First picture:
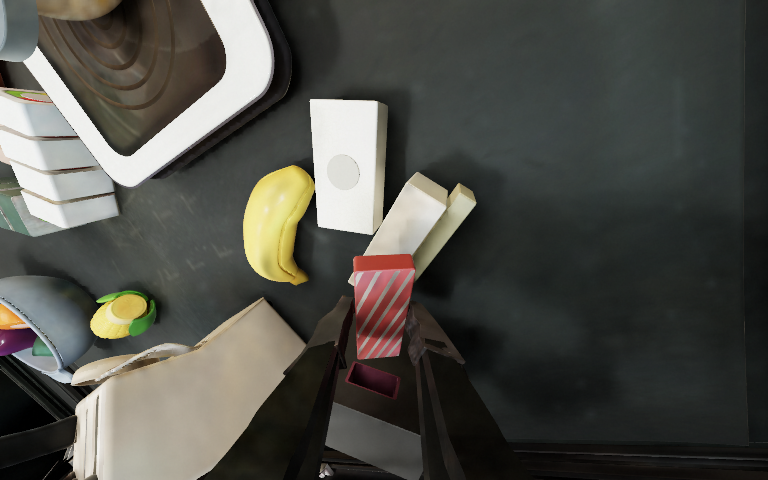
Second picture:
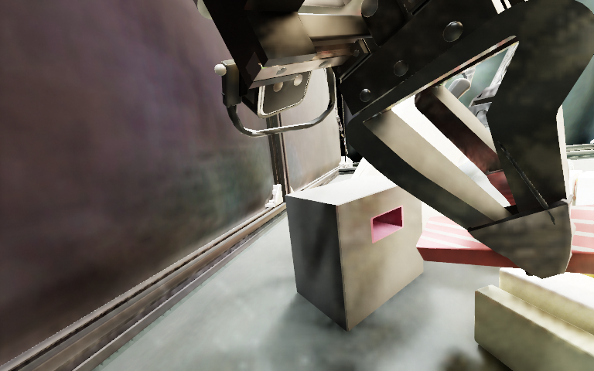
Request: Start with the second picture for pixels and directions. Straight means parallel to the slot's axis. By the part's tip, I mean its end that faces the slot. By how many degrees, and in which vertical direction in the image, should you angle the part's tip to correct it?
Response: 14° up
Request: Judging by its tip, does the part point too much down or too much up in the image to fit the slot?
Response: down
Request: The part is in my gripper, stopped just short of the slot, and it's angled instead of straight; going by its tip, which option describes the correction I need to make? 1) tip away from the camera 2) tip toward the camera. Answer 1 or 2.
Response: 2
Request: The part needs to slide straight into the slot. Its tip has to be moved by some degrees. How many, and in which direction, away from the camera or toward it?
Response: 4 degrees, toward the camera.
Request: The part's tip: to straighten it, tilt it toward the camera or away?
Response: Toward, by 4°.
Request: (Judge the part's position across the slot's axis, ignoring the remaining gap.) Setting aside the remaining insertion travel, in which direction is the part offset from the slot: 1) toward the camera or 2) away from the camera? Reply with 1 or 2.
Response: 2
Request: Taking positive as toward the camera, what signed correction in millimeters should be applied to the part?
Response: +3.0 mm
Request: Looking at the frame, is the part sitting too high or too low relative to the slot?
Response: Too low
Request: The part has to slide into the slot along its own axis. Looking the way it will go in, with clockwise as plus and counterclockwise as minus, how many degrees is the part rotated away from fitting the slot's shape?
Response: -23°
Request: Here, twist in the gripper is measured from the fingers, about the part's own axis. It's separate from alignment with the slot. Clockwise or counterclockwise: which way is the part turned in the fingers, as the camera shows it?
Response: counterclockwise
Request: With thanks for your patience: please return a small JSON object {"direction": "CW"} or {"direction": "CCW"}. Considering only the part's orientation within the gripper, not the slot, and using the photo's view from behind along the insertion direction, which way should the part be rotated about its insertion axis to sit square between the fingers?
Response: {"direction": "CW"}
